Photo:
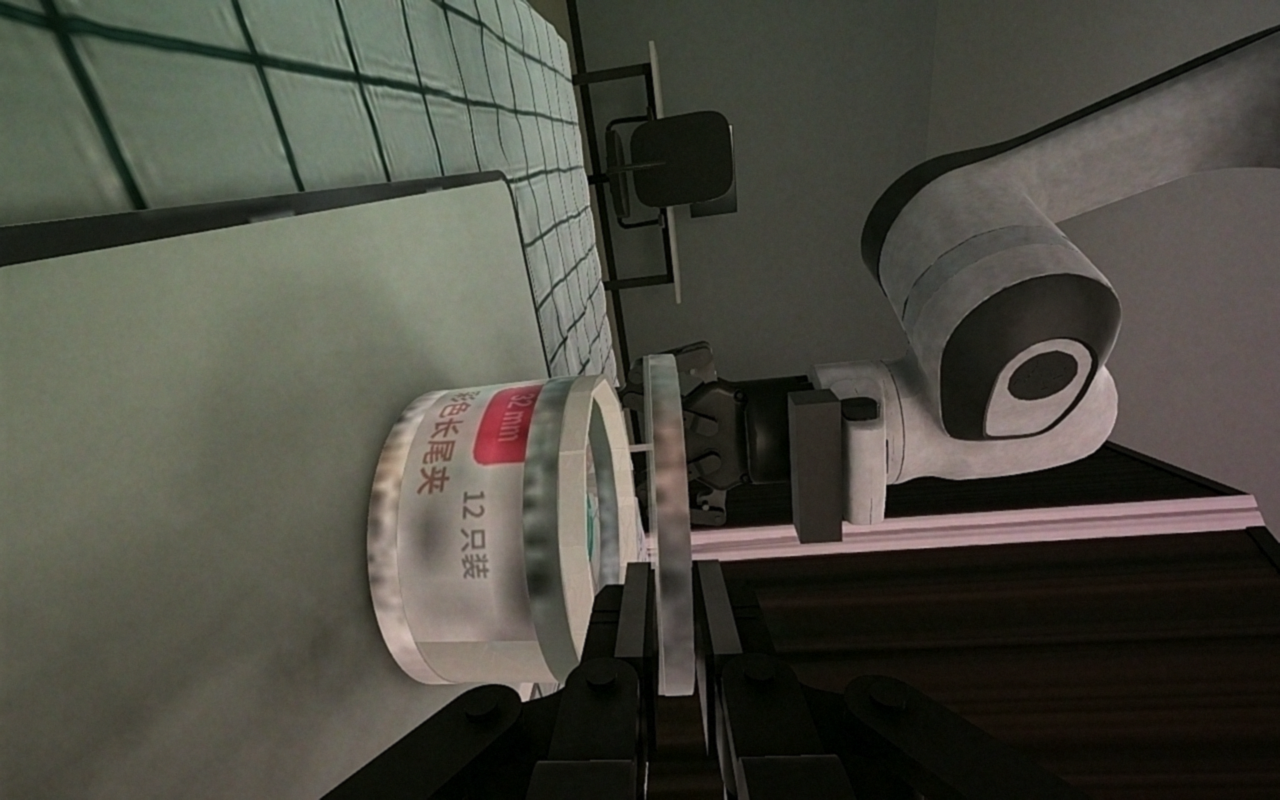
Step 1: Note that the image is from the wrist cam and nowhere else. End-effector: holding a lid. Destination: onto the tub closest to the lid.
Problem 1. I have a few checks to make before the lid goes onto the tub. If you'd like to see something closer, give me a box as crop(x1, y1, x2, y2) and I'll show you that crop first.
crop(260, 210, 850, 800)
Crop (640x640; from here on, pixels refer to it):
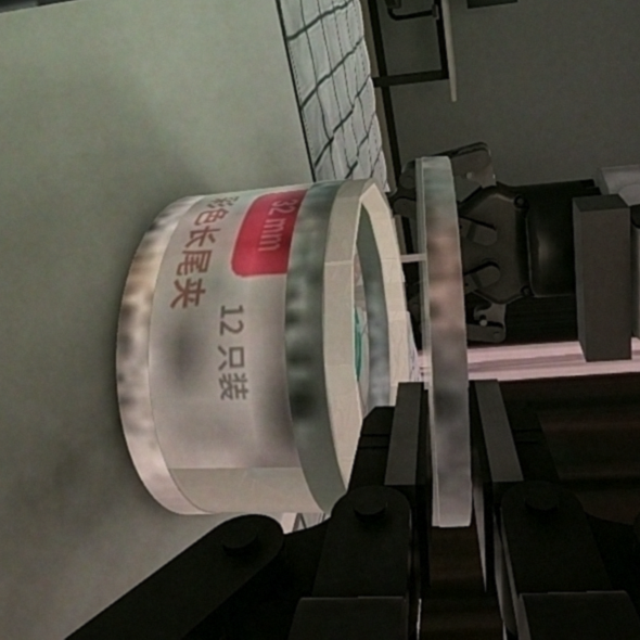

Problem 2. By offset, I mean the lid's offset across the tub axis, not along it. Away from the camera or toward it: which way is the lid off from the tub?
toward

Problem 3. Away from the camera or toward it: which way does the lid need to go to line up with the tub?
away

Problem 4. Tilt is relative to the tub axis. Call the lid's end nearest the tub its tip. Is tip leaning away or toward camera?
toward

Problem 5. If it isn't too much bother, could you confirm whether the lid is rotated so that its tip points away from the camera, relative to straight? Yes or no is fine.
No

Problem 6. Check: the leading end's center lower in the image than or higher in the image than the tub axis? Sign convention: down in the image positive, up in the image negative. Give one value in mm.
-1.3

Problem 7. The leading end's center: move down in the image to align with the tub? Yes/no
yes
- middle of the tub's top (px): (387, 338)
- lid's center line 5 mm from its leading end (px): (441, 330)
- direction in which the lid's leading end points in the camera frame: [-1.00, 0.05, 0.02]
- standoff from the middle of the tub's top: 12.8 mm
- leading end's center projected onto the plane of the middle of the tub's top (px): (381, 334)
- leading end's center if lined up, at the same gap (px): (427, 335)
